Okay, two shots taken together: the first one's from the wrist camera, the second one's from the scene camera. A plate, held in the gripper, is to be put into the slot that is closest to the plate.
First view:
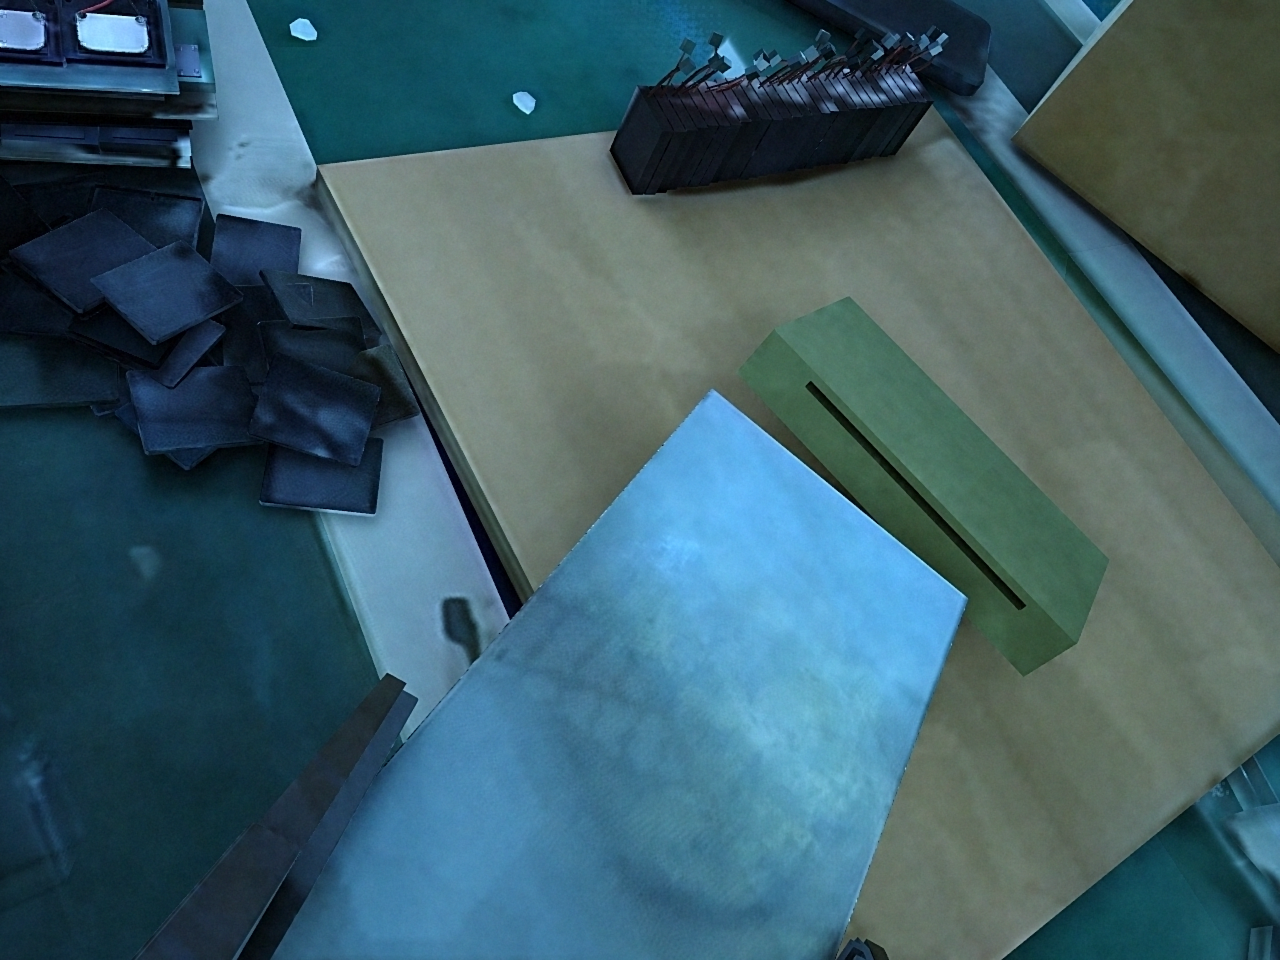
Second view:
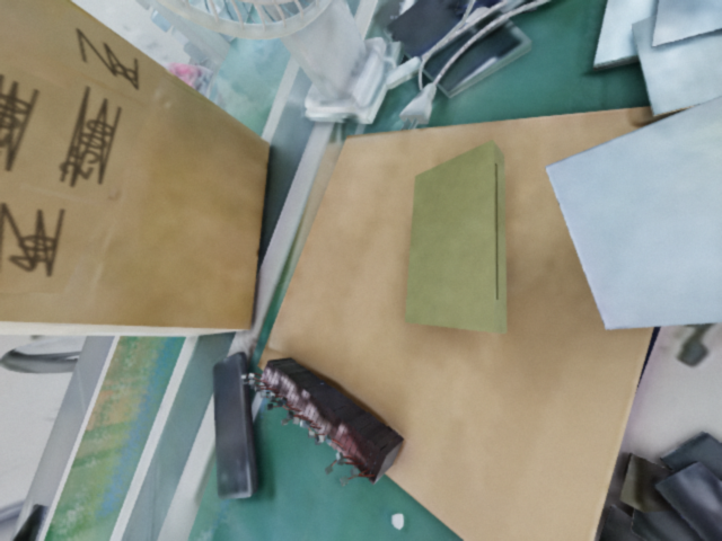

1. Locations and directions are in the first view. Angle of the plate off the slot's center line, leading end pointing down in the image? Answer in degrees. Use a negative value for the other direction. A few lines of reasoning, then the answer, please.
Leading end at [838, 494]
50 mm back along its center line: [758, 631]
If it were straight, that would be at [745, 574]
The difference has a component of 57.3 px down in the image
At about 4.39 px/mm, that's 57.3 / 4.39 = 13.1 mm
Its back end leans asin(13.1 / 50) = 15° that way, so its leading end points up in the image
So: -15
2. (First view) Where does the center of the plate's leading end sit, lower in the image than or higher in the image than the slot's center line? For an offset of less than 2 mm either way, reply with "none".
higher
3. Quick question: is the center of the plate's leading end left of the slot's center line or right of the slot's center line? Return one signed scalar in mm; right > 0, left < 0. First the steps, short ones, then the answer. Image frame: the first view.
Leading end at [838, 494], slot at [912, 493]
Gap along the axis ≈ 30.8 mm
Pushed straight in, it lands at [881, 456]
Its miss has a component of 34.9 px left
Scale that way ≈ 3.77 px/mm
Offset = 34.9 / 3.77 = 9.3 mm
So: -9.3
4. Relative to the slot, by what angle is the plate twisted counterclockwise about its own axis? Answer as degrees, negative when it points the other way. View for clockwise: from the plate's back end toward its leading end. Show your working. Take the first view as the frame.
Across its leading end, its midline runs from [711, 389] to [966, 599]
Matched to the slot, that would run from [713, 388] to [964, 600]
So it's rolled about 1° counterclockwise
So: 1
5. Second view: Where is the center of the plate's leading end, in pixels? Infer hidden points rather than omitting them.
[571, 238]
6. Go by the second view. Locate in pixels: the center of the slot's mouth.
[496, 227]
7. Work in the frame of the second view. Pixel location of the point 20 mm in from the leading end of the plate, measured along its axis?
[637, 222]
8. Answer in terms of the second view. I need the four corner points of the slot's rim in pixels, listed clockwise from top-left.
[495, 163], [497, 165], [498, 300], [496, 299]
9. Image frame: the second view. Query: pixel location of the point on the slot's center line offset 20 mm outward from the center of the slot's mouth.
[540, 219]
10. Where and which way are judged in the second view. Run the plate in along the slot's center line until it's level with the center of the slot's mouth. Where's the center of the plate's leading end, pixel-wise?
[496, 248]
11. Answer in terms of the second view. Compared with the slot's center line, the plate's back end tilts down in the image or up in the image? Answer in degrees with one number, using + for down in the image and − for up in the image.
-7
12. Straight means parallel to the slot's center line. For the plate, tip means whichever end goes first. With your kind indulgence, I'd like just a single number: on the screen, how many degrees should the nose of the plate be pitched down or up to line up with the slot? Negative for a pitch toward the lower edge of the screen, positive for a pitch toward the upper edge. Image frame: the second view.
+7°
